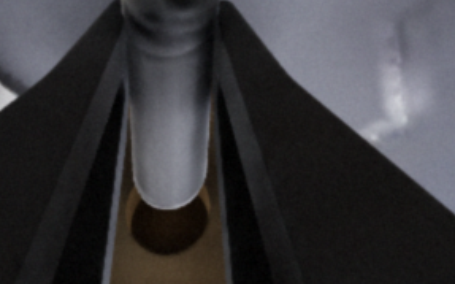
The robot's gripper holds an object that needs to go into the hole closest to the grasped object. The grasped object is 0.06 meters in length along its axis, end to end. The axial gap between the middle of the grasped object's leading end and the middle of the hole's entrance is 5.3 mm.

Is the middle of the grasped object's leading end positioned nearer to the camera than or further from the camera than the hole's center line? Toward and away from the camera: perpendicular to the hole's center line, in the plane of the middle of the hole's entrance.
further
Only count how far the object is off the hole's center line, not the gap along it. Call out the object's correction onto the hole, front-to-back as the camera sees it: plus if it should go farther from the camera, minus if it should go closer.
-4 mm
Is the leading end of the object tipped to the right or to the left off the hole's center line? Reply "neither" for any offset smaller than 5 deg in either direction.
neither
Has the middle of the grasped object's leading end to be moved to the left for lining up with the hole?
yes
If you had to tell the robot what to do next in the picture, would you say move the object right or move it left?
I'd say move it left.
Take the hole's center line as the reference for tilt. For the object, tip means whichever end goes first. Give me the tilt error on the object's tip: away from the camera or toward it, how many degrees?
Toward the camera, 16°
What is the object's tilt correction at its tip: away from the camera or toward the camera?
The tip needs 16° away from the camera.
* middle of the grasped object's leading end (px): (168, 182)
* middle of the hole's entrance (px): (168, 207)
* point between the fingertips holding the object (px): (172, 23)
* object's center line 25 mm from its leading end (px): (168, 105)
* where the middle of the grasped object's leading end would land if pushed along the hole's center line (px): (169, 190)
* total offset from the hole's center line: 4 mm
